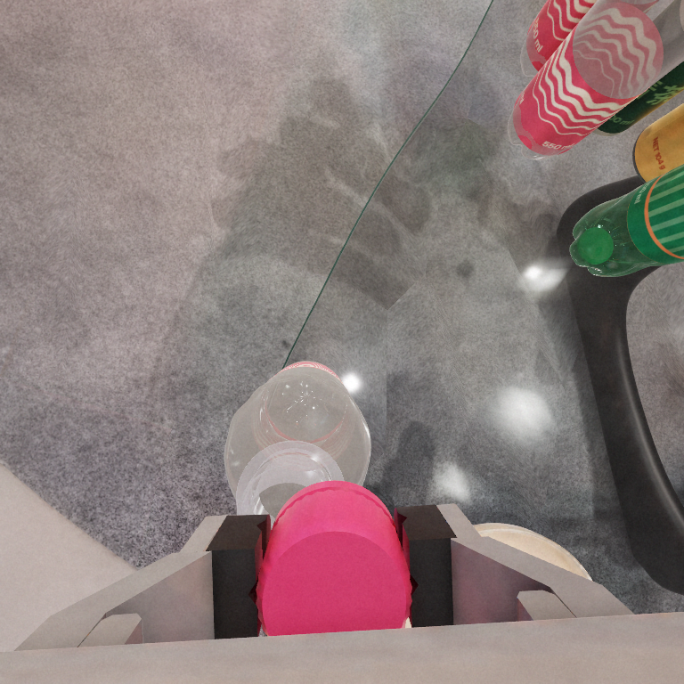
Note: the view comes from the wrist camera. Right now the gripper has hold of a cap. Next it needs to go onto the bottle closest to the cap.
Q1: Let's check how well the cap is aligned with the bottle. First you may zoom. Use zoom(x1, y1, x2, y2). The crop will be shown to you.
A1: zoom(150, 350, 470, 670)
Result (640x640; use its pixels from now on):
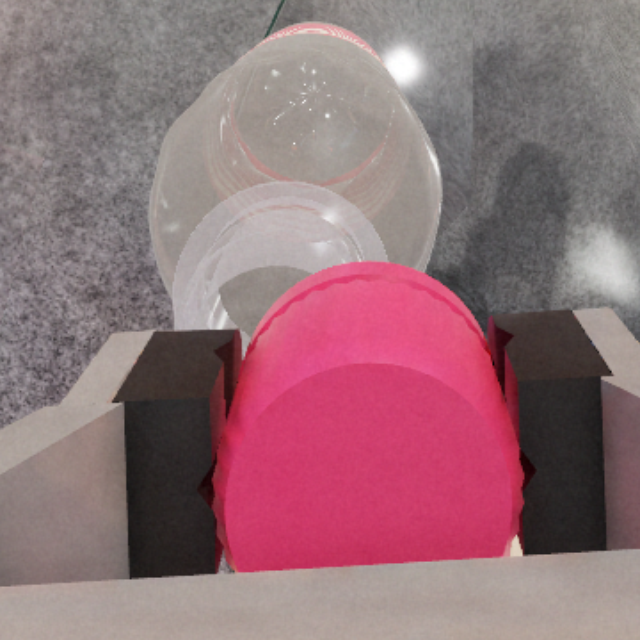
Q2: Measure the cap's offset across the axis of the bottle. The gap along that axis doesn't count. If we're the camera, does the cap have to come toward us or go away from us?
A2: toward us
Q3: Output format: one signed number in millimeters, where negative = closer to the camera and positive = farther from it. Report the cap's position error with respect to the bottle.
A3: 2
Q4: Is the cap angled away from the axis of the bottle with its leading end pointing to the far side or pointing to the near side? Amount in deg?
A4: Near side, 0.3 deg
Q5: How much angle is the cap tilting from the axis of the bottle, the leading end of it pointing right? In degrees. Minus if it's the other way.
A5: 2.7
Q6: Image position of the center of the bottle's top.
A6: (274, 351)
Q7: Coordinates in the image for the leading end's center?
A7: (368, 389)
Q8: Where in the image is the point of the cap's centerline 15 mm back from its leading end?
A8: (368, 475)
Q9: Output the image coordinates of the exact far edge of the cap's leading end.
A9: (364, 517)
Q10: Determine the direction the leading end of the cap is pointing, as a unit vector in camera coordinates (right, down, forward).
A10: [-0.03, 0.00, 1.00]
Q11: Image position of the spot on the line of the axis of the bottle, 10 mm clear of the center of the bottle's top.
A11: (267, 397)
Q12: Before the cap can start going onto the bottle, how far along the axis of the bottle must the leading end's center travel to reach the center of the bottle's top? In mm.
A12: 5 mm
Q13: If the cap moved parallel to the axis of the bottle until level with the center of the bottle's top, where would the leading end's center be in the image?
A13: (366, 368)
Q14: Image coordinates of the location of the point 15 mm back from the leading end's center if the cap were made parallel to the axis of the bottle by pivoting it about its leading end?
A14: (375, 474)
